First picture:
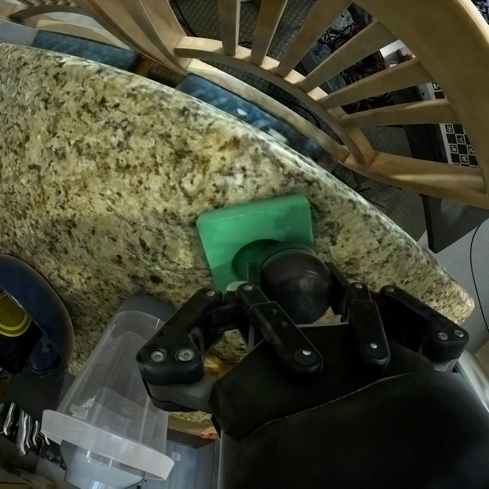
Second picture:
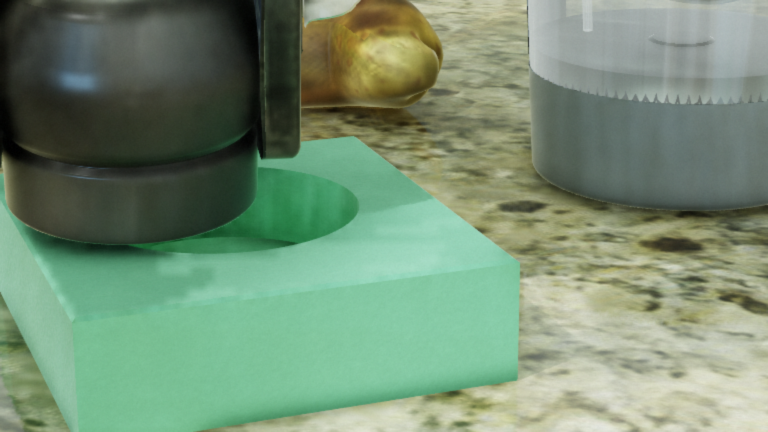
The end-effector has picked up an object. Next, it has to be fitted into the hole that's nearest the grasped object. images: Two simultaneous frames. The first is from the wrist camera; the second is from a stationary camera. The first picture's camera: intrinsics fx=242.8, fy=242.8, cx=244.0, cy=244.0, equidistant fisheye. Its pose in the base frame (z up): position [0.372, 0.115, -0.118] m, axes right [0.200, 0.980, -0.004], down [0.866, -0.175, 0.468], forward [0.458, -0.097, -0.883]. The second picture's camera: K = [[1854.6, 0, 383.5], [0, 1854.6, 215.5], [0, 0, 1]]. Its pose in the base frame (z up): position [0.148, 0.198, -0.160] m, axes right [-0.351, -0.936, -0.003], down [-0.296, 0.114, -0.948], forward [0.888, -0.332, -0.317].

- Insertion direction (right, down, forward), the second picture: [0.00, 0.95, 0.32]
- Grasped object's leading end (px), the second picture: (132,194)
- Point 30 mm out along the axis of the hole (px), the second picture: (215,54)
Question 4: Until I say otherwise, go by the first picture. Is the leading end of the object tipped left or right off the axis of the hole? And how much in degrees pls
Left, 1°
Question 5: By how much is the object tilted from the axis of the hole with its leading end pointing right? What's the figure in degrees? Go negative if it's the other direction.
-1
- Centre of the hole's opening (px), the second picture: (220,206)
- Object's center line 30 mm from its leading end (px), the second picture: (125,42)
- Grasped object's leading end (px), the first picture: (288,269)
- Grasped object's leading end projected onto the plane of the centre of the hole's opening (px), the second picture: (133,217)
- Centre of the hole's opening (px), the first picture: (265,270)
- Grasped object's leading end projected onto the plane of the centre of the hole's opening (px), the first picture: (287,266)
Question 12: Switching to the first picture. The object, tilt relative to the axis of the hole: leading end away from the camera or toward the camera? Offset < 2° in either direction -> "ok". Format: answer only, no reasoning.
Away
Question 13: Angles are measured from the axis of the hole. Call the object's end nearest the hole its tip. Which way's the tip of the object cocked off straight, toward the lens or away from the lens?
Away
